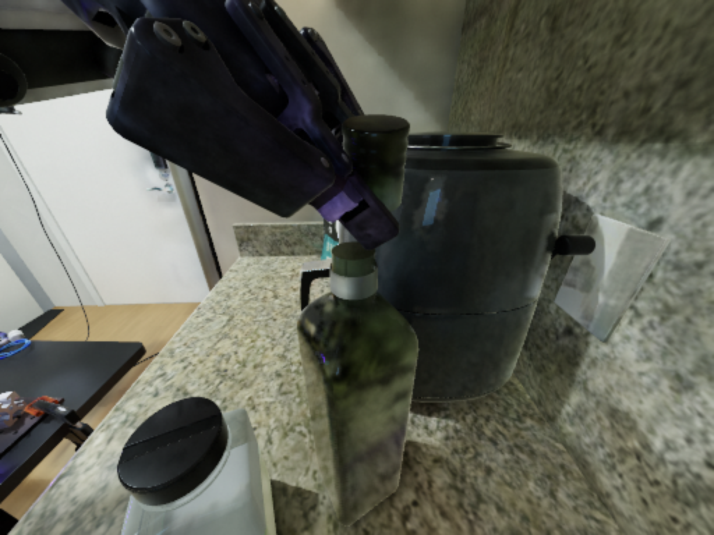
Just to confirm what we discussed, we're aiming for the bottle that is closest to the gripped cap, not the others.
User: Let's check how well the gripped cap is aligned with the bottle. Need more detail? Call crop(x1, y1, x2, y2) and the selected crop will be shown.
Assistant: crop(260, 80, 480, 300)
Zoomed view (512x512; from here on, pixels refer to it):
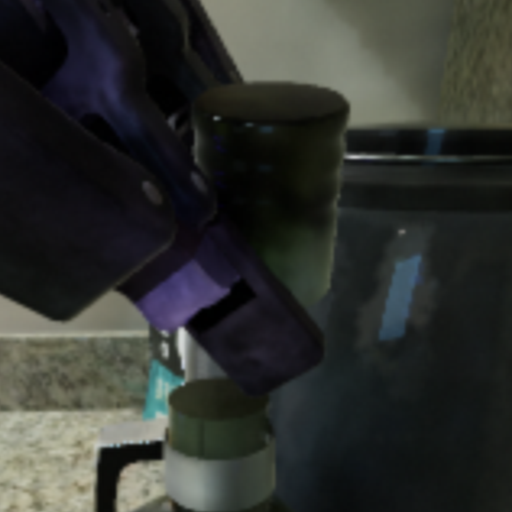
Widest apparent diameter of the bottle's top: 104 px
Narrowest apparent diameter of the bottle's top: 43 px
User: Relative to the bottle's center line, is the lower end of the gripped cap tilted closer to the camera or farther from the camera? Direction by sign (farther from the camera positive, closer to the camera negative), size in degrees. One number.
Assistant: +14
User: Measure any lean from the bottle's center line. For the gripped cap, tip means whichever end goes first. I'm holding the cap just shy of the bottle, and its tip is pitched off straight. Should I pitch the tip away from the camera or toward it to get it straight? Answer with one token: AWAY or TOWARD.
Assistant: TOWARD
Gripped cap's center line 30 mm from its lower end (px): [269, 143]
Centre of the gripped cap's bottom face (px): [264, 279]
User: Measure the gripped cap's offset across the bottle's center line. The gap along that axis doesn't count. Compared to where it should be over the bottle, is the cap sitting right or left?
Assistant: right
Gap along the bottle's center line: 31 mm
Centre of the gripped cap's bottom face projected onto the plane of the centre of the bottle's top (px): [261, 401]
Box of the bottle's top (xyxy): [166, 377, 270, 420]
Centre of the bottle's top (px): [218, 397]
